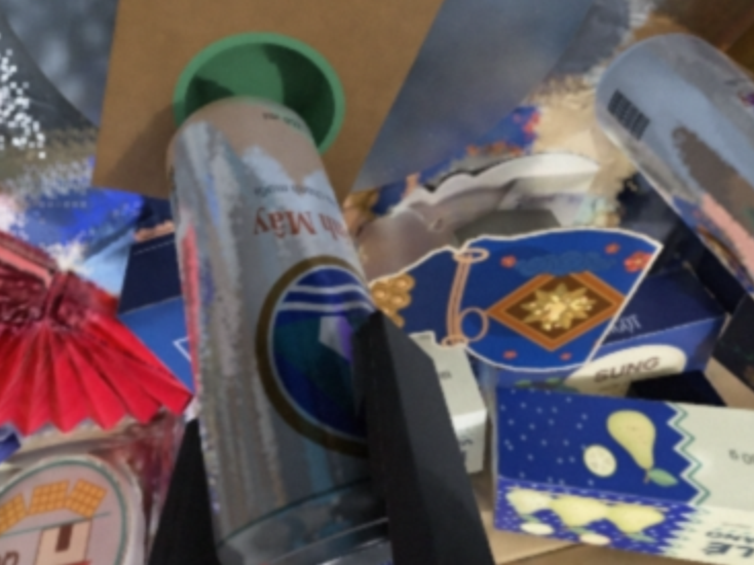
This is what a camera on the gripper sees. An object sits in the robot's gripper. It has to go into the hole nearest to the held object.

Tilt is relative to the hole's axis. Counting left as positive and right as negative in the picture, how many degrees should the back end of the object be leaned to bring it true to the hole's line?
10°
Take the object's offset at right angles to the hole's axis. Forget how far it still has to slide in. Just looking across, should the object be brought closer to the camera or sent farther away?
closer
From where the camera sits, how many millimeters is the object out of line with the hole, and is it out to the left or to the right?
9 mm, to the left
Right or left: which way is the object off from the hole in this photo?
It's off to the left.
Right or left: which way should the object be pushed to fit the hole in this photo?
It should be pushed to the right.
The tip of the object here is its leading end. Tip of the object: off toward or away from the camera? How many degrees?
Toward, 10°
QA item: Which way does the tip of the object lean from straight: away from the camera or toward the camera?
The tip leans 10° toward the camera.
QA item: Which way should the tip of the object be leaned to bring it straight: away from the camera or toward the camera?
The tip should be leaned 10° away from the camera.
